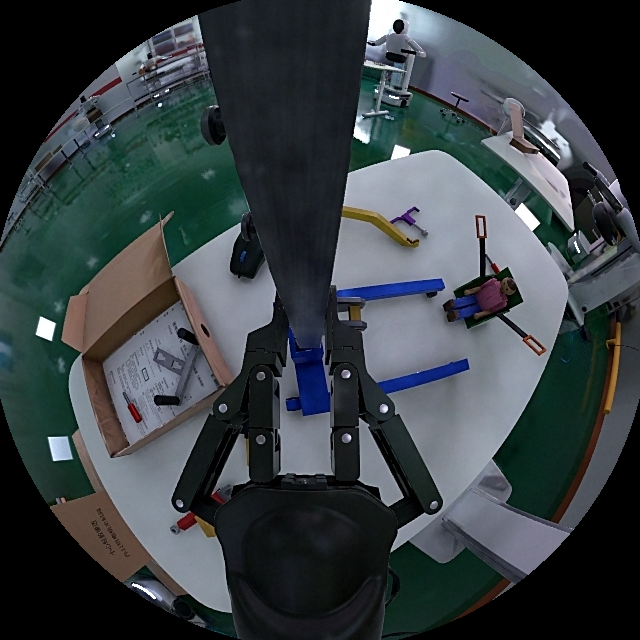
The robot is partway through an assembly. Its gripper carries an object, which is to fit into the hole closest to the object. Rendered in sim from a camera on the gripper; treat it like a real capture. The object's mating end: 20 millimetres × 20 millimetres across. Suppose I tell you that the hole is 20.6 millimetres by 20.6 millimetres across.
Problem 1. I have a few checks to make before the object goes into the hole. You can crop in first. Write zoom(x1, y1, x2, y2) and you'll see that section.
zoom(260, 290, 360, 390)
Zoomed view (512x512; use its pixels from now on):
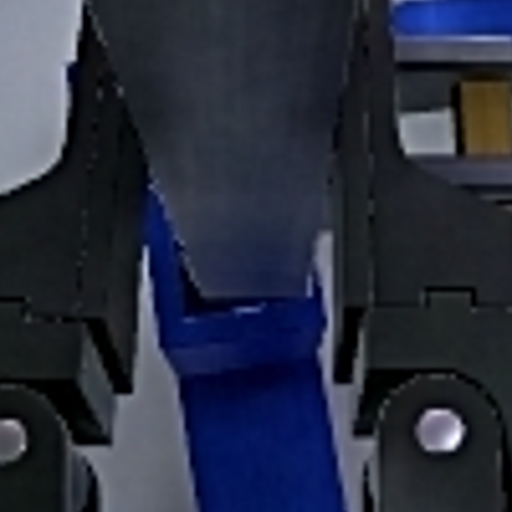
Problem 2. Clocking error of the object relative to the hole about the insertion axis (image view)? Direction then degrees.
CW 9 deg
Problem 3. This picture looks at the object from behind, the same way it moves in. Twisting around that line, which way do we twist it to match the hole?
Counterclockwise.
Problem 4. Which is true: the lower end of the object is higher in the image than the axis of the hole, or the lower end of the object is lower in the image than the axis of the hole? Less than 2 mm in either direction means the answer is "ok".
ok
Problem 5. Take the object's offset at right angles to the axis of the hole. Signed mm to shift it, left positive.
5 mm
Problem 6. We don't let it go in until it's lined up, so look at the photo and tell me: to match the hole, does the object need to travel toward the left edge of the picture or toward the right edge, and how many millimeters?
Toward the left edge, 5 mm
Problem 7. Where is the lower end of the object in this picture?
[254, 245]
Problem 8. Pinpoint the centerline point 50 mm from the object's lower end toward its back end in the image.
[247, 166]
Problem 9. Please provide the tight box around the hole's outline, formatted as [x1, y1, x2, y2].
[168, 194, 295, 318]
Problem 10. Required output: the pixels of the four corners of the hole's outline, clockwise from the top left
[168, 211], [277, 194], [295, 301], [183, 318]
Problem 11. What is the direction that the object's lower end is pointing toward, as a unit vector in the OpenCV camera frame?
[-0.02, 0.29, 0.96]
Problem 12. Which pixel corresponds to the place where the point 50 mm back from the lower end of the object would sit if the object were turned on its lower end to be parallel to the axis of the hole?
[249, 157]
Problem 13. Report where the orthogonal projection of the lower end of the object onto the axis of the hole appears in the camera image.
[228, 238]
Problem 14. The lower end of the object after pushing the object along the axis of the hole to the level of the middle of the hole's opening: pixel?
[255, 262]
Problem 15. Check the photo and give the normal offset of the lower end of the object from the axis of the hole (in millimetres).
5 mm
